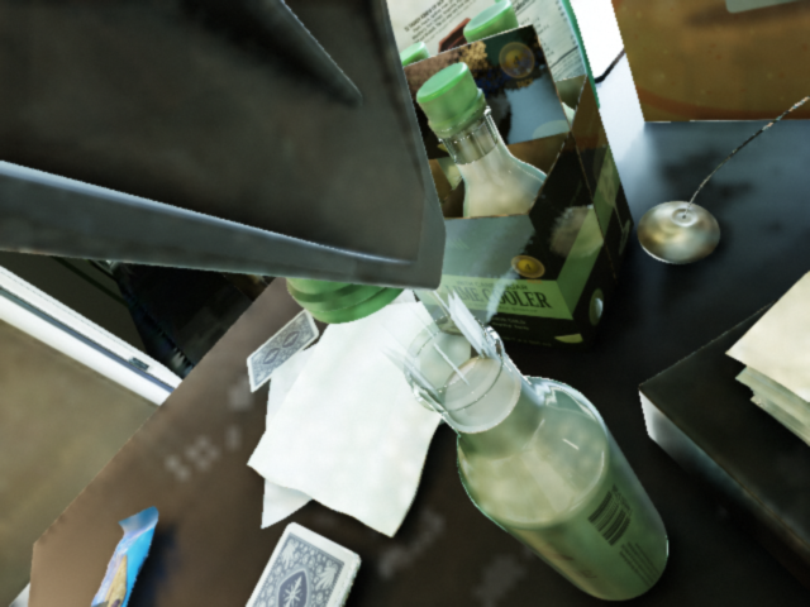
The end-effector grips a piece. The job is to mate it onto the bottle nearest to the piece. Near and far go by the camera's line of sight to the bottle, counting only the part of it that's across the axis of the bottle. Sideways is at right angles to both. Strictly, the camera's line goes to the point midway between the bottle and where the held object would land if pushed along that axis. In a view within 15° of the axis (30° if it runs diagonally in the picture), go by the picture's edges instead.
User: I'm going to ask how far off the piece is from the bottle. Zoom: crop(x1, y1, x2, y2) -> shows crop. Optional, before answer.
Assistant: crop(260, 160, 530, 430)
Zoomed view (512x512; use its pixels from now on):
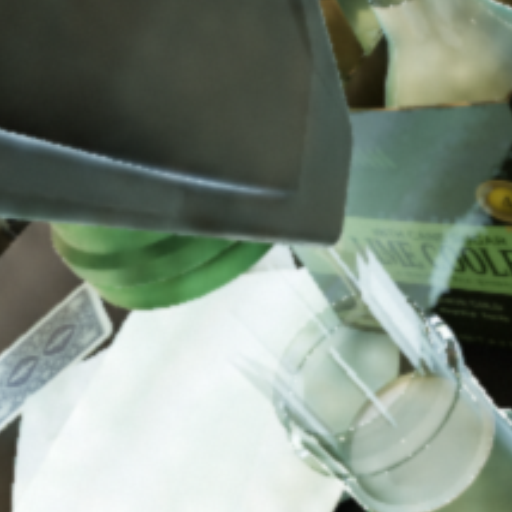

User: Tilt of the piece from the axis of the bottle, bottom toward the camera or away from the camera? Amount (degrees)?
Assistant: Away, 5 degrees

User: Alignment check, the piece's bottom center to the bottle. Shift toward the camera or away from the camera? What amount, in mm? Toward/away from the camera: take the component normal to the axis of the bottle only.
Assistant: Away, 1 mm

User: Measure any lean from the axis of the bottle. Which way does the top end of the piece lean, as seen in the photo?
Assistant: Right

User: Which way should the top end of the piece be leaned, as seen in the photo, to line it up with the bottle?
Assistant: Left
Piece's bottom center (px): (194, 219)
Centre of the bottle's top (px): (295, 302)
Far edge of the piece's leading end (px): (156, 172)
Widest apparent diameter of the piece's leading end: 243 px
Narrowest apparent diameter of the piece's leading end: 134 px
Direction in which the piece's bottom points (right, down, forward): [0.40, 0.67, 0.63]
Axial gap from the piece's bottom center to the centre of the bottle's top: 18 mm
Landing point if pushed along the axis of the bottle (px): (283, 317)
